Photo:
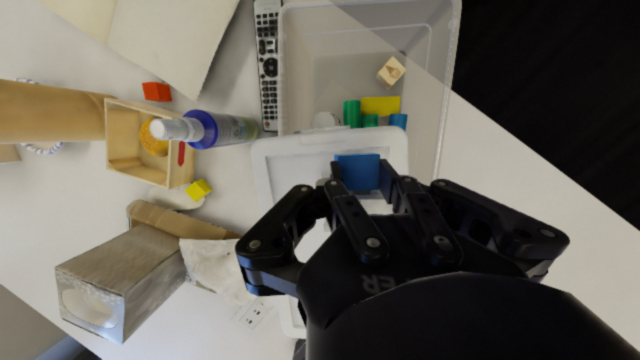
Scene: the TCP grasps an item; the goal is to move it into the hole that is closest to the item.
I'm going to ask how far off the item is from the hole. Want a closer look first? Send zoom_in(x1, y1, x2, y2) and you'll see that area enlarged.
zoom_in(300, 120, 400, 220)
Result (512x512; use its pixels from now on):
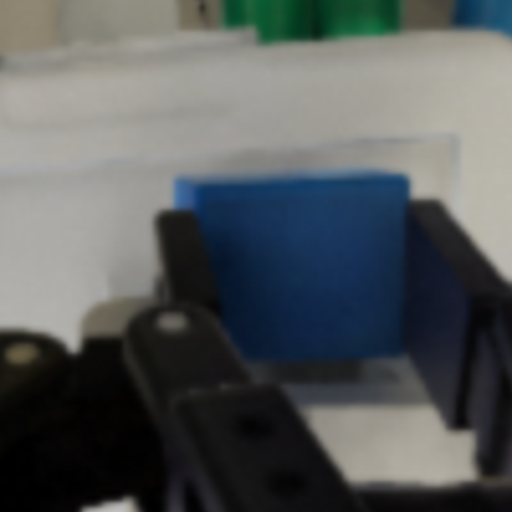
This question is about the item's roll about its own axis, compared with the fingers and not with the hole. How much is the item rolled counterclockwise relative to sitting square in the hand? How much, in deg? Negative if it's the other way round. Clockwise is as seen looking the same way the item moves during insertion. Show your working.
Across its leading end, its midline runs from [178, 353] to [393, 345]
Square in the fingers, that would run from [178, 353] to [393, 346]
So it's rolled about 1° counterclockwise
Answer: 1
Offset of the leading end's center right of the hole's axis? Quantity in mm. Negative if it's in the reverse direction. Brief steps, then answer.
Leading end at [286, 349], hole at [282, 368]
Gap along the axis ≈ 3.9 mm
Pushed straight in, it lands at [285, 371]
Its miss has a component of 2.9 px right
Scale that way ≈ 5.88 px/mm
Offset = 2.9 / 5.88 = 0.5 mm
Answer: 0.5
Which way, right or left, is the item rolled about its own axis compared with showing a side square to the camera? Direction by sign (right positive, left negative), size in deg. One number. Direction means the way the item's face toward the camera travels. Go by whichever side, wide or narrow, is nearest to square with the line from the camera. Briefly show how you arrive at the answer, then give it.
Across its leading end, its midline runs from [178, 353] to [393, 345]
Square to the camera, that would run from [178, 348] to [397, 351]
So it's rolled about 11° right
Answer: 11
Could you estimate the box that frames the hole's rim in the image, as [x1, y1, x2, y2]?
[169, 352, 403, 385]
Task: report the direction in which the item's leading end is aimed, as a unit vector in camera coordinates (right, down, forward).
[0.03, 0.98, 0.21]
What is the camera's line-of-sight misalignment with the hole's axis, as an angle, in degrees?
73 degrees
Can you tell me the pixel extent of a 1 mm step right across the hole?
5.8
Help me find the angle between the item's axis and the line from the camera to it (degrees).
75 degrees
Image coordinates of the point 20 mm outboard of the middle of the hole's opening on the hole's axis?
[286, 254]
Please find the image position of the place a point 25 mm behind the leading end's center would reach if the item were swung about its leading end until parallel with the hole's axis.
[291, 204]
